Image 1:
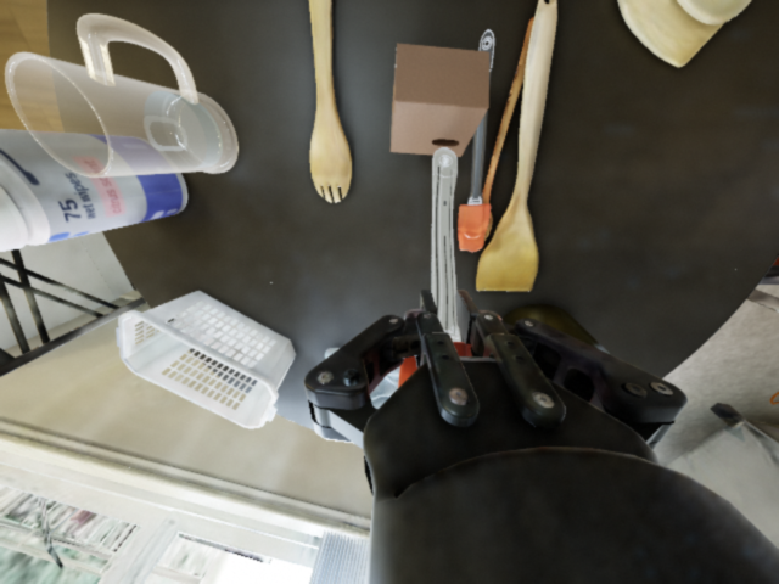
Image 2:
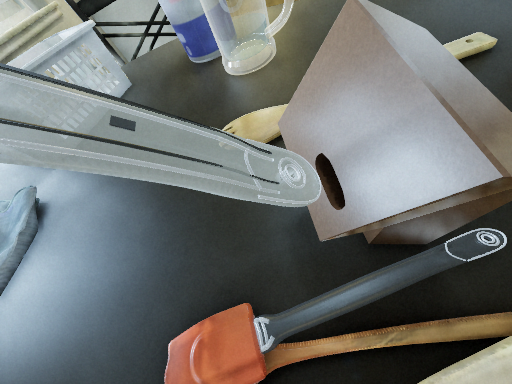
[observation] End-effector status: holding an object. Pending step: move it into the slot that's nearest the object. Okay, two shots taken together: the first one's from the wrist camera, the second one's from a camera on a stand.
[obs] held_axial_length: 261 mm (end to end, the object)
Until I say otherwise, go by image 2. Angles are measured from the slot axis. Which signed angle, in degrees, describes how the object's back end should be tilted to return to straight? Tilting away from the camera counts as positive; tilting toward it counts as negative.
+11.1°

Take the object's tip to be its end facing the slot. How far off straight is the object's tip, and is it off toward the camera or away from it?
11.1°, away from the camera

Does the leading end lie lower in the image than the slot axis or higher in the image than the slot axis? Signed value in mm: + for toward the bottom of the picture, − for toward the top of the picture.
0

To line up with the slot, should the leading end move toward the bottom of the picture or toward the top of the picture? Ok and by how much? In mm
0 mm

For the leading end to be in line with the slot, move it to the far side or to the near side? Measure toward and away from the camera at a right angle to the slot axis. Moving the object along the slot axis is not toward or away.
near side

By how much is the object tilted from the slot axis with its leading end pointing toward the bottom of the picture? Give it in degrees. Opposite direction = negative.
9.2

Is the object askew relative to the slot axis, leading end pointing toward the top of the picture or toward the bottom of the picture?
down
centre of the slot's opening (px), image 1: (445, 142)
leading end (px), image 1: (444, 149)
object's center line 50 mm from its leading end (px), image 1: (444, 193)
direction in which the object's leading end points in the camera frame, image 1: [0.08, -0.95, 0.30]
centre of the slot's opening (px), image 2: (329, 180)
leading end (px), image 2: (316, 181)
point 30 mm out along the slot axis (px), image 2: (263, 184)
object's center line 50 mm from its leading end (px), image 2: (191, 157)
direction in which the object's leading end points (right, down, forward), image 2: [0.82, 0.09, 0.56]
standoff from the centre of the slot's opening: 6 mm
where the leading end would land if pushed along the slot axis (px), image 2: (327, 180)
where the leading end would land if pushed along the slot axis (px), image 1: (445, 143)
